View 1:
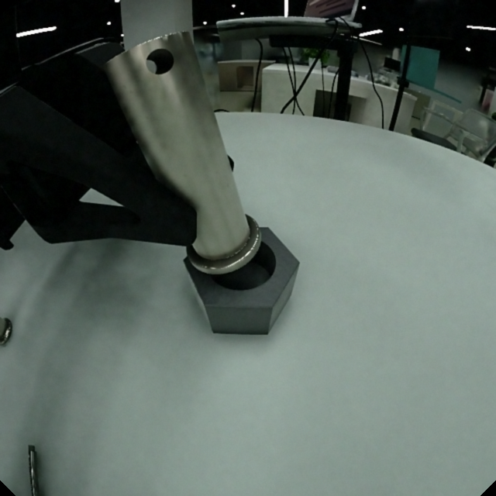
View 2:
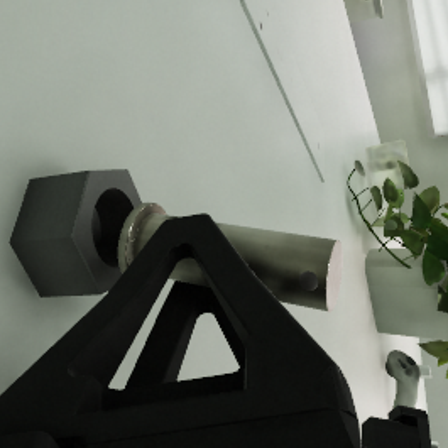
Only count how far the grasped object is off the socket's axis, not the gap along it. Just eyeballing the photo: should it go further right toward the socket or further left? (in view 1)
It should go further right.
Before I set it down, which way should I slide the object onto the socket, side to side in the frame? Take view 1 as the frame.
Right
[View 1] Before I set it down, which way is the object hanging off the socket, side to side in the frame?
Left
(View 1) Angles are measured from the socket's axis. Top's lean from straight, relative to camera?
2° toward the camera.
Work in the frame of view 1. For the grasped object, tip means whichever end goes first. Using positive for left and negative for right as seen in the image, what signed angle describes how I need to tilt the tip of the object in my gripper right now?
12°
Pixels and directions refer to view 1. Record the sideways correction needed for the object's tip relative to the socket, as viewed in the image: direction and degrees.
Left, 12°
